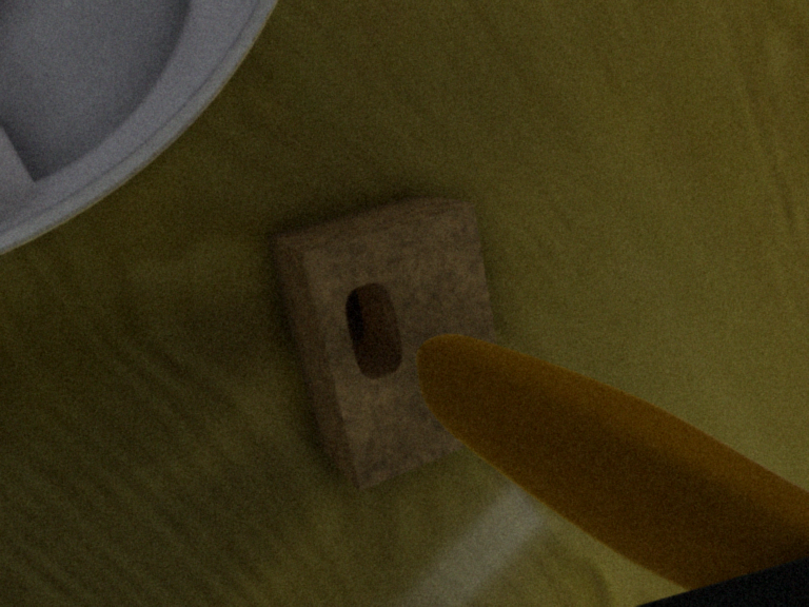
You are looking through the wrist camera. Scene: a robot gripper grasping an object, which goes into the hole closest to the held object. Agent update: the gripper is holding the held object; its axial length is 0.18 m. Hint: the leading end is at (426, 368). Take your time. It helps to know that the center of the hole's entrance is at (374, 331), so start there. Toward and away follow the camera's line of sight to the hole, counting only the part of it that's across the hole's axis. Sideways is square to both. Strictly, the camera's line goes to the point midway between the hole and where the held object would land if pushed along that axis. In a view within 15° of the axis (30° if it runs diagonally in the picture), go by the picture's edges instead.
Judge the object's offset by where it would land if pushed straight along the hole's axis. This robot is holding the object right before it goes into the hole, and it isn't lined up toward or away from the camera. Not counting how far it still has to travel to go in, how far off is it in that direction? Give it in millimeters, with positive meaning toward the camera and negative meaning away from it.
+4 mm
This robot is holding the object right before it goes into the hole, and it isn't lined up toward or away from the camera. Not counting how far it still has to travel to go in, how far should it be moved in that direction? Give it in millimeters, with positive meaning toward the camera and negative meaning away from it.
-4 mm
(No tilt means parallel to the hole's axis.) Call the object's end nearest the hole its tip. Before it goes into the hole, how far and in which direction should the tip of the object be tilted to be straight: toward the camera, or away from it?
10° away from the camera
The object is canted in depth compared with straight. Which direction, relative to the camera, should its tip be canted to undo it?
Away from the camera
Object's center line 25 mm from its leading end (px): (519, 418)
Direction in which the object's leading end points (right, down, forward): [-0.55, -0.24, 0.80]
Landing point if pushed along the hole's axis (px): (357, 325)
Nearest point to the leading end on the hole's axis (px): (446, 375)
